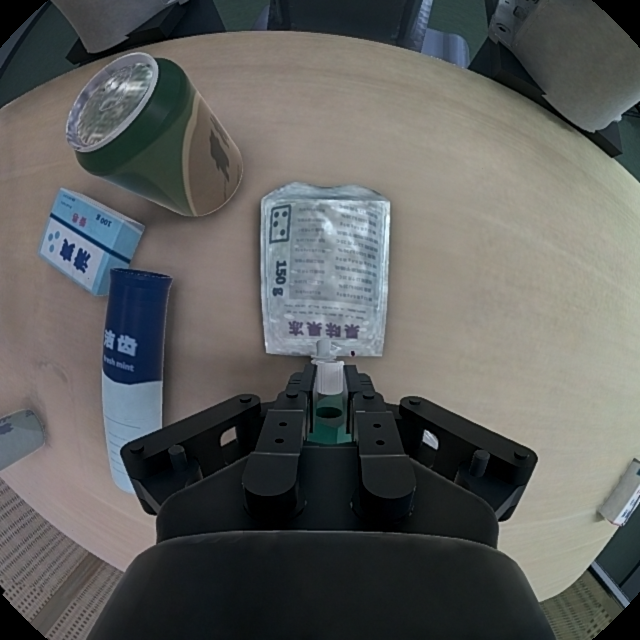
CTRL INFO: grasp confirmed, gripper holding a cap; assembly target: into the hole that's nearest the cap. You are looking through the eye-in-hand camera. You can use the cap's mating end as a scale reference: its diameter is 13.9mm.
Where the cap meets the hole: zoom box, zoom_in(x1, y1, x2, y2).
zoom_in(280, 340, 390, 450)
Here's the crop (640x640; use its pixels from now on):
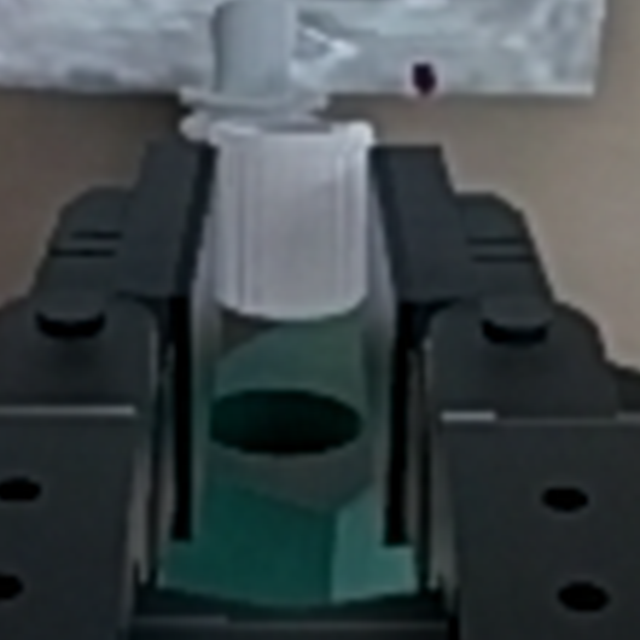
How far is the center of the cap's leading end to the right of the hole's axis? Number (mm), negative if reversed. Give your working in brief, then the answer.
Leading end at [289, 306], hole at [280, 421]
Gap along the axis ≈ 13.5 mm
Pushed straight in, it lands at [283, 436]
Its miss has a component of 3.8 px right
Scale that way ≈ 10.36 px/mm
Offset = 3.8 / 10.36 = 0.4 mm
Answer: 0.4
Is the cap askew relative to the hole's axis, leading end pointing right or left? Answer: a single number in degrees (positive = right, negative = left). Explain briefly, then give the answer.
Leading end at [289, 306]
10 mm back along its center line: [290, 201]
If it were straight, that would be at [293, 205]
The difference has a component of 2.4 px left
At about 10.85 px/mm, that's 2.4 / 10.85 = 0.2 mm
Its tail end leans asin(0.2 / 10) = 1° that way, so its leading end points right
Answer: 1
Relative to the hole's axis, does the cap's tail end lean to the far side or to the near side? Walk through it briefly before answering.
If it were straight, the cap would be seen about 69° from end-on
It's seen about 79° from end-on
Its tail end leans 79 - 69 = 10° to the far side, so its leading end points to the near side
Answer: far side
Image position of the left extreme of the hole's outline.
[196, 417]
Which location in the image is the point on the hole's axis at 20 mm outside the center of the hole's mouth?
[288, 228]
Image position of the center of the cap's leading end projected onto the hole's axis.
[285, 293]
